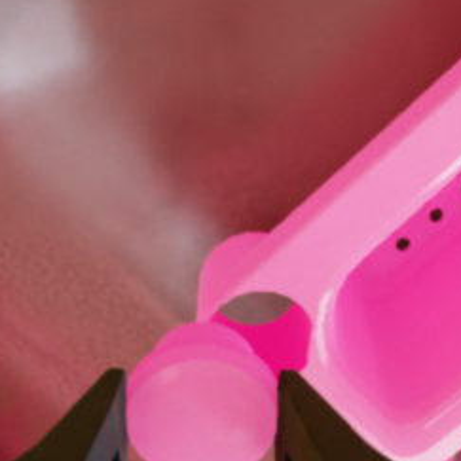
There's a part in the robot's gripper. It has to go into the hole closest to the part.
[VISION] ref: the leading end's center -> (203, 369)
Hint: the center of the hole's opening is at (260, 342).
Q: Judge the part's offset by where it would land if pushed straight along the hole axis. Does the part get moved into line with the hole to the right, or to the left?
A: right
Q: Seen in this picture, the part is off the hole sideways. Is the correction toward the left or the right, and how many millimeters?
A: Toward the right, 12.2 mm
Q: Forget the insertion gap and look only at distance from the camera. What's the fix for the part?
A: Move it toward the camera.
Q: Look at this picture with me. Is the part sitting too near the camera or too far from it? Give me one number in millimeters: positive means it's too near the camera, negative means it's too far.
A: -2.3 mm
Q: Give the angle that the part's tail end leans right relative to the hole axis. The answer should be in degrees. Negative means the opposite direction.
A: +0.7
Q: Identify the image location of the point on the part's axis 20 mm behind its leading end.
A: (201, 425)
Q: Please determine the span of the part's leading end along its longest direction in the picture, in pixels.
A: 107 px
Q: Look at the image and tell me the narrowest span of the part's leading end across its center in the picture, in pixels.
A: 92 px
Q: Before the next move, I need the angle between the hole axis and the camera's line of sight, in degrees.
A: 28.8°
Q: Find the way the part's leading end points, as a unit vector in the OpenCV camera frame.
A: [0.02, -0.36, 0.93]
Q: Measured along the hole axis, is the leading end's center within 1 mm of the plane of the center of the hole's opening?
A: no
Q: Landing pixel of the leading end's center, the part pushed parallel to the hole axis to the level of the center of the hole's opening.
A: (203, 353)
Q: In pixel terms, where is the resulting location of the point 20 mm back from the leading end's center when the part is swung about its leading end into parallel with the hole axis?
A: (200, 426)
